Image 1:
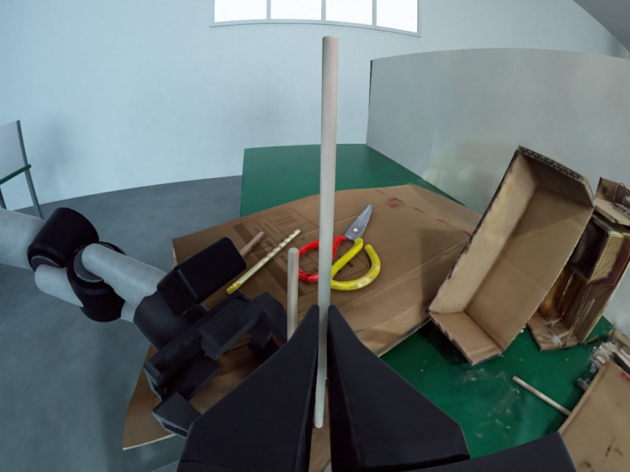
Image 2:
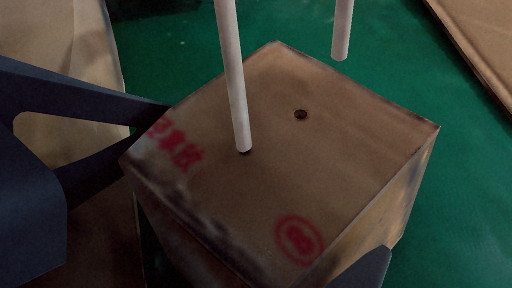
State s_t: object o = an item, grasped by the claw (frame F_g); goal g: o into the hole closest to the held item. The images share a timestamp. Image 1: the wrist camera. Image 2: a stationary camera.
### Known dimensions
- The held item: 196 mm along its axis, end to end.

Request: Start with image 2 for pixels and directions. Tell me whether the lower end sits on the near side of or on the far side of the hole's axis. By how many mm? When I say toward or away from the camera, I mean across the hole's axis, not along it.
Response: 2.4 mm to the far side
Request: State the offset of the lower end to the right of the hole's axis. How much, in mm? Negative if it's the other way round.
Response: 10.0
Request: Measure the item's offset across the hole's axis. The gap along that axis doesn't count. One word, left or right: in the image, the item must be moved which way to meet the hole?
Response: left
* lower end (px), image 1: (318, 425)
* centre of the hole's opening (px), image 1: (313, 425)
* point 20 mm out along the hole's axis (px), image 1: (313, 413)
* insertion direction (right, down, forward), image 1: [-0.01, 0.88, 0.48]
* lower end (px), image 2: (338, 57)
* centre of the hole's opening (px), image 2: (300, 114)
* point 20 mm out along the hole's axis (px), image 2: (303, 66)
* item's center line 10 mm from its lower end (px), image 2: (342, 28)
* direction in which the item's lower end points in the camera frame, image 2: [0.05, 0.66, 0.75]
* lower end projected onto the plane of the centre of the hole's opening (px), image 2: (331, 111)
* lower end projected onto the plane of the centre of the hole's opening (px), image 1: (318, 437)
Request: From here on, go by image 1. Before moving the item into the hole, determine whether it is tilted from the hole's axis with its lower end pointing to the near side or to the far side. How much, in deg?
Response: 1° to the near side
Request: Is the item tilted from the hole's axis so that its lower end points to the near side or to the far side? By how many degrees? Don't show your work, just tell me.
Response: 1° to the near side
